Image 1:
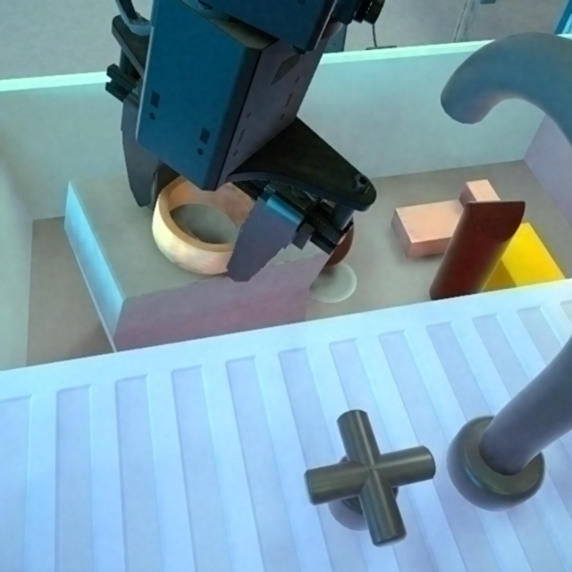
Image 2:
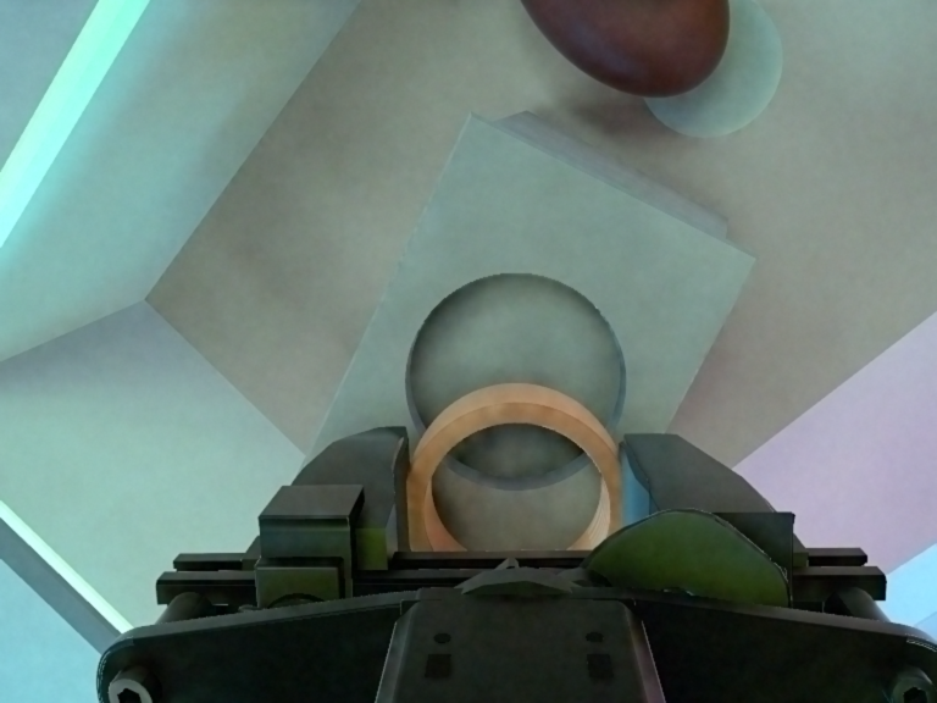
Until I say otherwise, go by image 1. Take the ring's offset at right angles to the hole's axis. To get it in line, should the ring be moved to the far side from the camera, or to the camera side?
To the far side from the camera, 17.9 mm.

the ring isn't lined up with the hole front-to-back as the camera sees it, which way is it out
forward, toward the camera

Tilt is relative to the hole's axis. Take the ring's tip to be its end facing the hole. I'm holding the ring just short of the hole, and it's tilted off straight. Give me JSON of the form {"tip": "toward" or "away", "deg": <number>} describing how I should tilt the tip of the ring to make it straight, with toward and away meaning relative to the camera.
{"tip": "toward", "deg": 2.5}

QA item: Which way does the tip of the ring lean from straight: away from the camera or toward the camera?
The tip leans 2.5° away from the camera.

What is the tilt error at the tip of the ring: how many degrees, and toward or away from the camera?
2.5° away from the camera

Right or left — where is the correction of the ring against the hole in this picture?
Right

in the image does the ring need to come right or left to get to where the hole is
right
